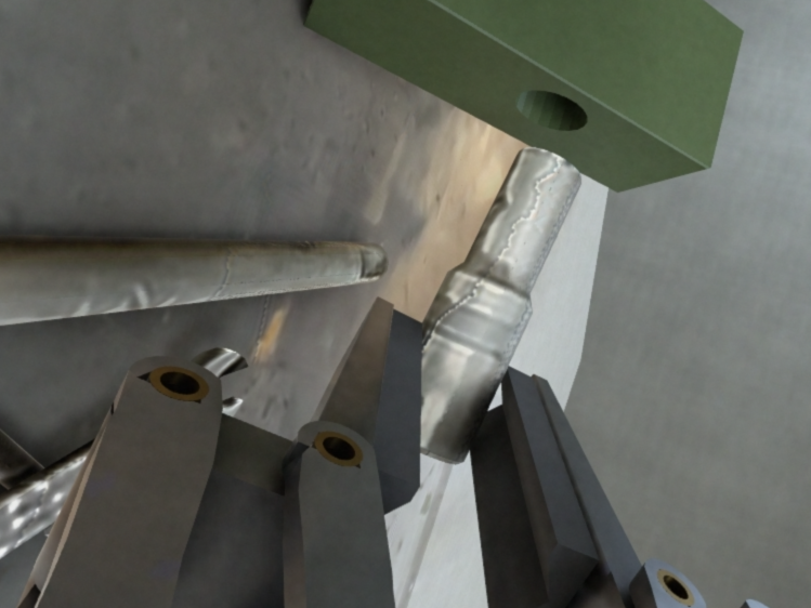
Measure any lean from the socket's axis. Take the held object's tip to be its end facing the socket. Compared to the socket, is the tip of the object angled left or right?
Right.
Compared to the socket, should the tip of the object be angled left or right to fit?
Left.
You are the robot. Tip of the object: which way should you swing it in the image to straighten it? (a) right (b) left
b
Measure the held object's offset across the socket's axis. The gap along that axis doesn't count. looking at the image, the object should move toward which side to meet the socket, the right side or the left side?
the left side
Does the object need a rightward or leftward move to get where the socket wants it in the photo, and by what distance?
Leftward, 3.8 mm
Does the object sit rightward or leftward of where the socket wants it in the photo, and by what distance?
Rightward, 3.8 mm
